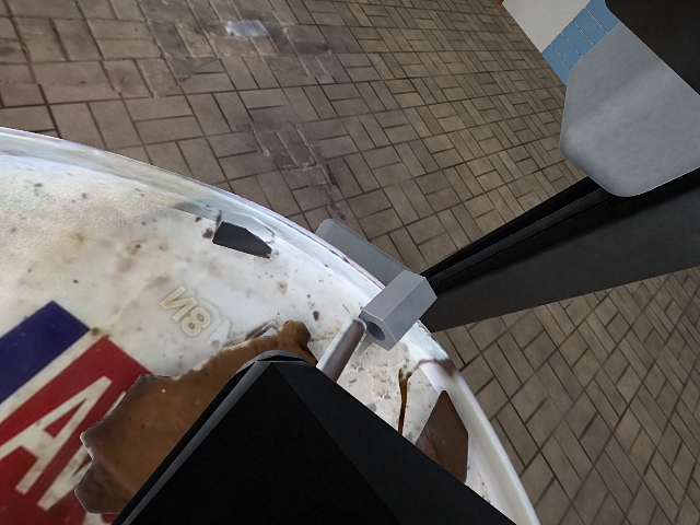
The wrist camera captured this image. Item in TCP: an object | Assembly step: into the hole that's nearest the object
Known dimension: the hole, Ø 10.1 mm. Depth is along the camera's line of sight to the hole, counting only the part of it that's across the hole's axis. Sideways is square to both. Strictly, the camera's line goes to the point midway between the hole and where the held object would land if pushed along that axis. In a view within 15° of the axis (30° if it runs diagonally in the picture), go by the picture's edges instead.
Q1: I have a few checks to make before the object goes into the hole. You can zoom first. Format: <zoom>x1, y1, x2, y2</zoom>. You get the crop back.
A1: <zoom>280, 260, 410, 390</zoom>
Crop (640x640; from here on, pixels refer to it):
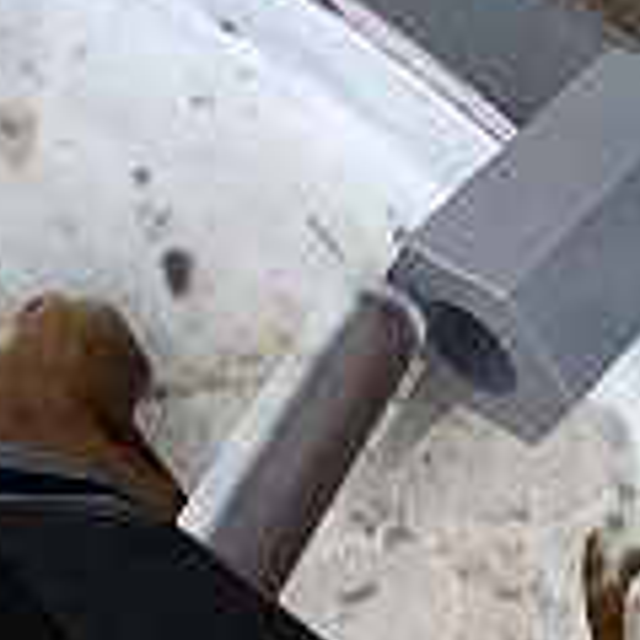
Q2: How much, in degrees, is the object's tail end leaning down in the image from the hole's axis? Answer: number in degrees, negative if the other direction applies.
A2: +13
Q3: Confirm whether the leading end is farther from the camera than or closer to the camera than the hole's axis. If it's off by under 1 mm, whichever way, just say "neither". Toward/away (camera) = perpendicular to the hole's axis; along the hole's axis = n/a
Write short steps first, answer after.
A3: Leading end at [385, 304], hole at [468, 347]
Gap along the axis ≈ 1.5 mm
Pushed straight in, it lands at [397, 293]
Its miss has a component of 13.8 px farther from the camera
Scale that way ≈ 5.13 px/mm
Offset = 13.8 / 5.13 = 2.7 mm
Final answer: Farther
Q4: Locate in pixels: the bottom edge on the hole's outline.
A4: [512, 394]
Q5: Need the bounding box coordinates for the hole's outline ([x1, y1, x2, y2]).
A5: [421, 298, 516, 395]
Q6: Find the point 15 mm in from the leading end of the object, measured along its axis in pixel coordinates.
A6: [289, 458]
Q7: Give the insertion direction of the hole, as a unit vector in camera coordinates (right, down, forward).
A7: [0.68, -0.54, 0.50]
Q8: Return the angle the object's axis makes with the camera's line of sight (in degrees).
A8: 67
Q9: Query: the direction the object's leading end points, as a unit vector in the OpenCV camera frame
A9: [0.51, -0.69, 0.52]
